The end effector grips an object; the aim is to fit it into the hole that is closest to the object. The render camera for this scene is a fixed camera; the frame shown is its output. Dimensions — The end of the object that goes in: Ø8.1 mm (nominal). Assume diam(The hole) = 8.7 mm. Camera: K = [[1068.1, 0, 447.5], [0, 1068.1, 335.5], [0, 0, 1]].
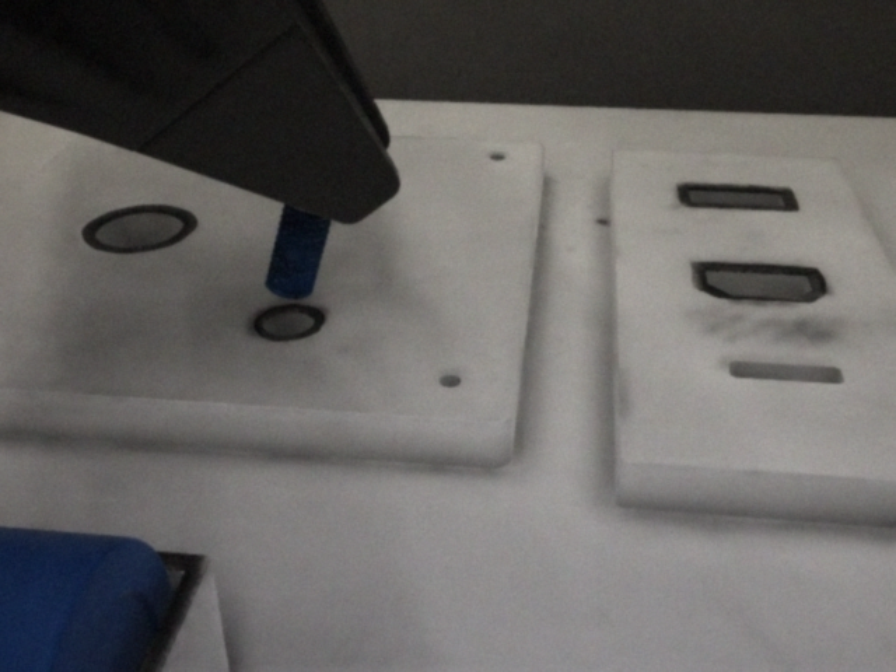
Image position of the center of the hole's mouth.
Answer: (288, 321)

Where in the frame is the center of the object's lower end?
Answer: (289, 286)

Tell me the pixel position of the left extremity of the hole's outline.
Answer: (262, 324)

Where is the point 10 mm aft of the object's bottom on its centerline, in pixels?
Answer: (301, 236)

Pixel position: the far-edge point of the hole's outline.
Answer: (287, 308)

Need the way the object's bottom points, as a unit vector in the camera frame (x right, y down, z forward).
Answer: [-0.29, 0.80, 0.52]

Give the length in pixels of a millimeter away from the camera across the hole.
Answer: 3.0

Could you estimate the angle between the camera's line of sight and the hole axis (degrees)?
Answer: 59°

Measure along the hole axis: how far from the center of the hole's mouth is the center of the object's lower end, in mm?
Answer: 4 mm

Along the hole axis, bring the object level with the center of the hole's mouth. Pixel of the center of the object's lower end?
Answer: (291, 309)

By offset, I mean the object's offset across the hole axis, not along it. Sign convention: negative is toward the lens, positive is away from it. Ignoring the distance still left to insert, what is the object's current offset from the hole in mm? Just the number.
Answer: 4

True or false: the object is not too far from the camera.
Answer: False

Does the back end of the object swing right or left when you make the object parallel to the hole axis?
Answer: left

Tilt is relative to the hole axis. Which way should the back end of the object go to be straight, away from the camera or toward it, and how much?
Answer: Away from the camera, 4 degrees.

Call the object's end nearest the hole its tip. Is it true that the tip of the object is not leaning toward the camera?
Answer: Yes
